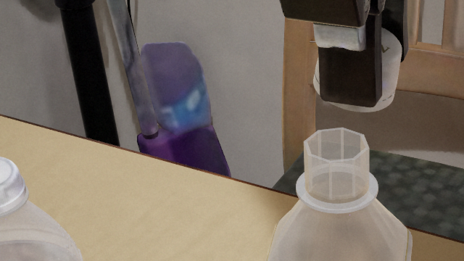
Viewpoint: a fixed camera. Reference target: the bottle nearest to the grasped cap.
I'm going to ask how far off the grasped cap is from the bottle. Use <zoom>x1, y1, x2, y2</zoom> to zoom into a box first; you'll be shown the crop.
<zoom>250, 10, 440, 200</zoom>
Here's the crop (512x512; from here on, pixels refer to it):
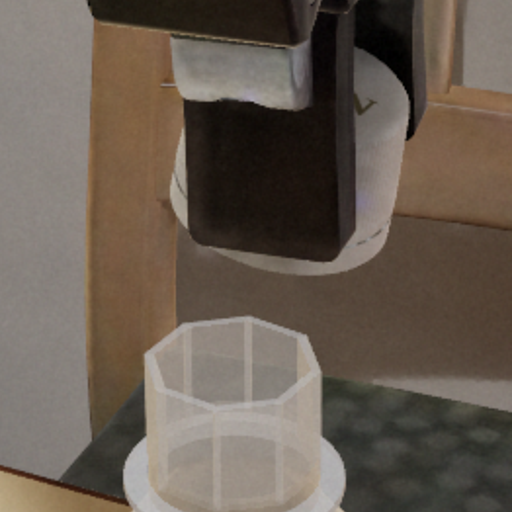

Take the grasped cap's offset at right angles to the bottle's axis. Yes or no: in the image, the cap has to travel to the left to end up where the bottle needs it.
Yes

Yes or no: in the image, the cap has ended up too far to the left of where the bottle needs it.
No

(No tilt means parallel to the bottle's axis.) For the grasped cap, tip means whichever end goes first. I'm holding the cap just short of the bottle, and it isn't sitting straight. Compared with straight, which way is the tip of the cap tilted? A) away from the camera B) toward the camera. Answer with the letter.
A

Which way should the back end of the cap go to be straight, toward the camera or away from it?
Away from the camera, by 2.9°.

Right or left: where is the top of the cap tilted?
right

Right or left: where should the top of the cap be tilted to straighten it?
left

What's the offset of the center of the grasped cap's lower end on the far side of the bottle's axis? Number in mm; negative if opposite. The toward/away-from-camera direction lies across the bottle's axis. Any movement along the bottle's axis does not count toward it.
-1.7

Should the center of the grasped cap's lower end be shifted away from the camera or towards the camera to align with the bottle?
Away

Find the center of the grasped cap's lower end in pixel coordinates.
[278, 210]

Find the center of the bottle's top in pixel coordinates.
[232, 363]

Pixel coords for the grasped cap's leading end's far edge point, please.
[278, 151]

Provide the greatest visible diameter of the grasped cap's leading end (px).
222 px

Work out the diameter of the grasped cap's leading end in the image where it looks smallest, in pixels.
119 px

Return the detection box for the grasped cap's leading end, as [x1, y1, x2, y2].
[170, 149, 387, 275]

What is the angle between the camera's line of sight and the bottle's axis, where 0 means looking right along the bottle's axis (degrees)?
57.3°

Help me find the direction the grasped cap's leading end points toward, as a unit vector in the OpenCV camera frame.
[-0.13, 0.81, 0.58]

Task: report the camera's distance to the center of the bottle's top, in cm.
51.7 cm

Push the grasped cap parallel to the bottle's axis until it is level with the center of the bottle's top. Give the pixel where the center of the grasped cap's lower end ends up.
[279, 369]

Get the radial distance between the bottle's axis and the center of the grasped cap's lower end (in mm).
7.0 mm
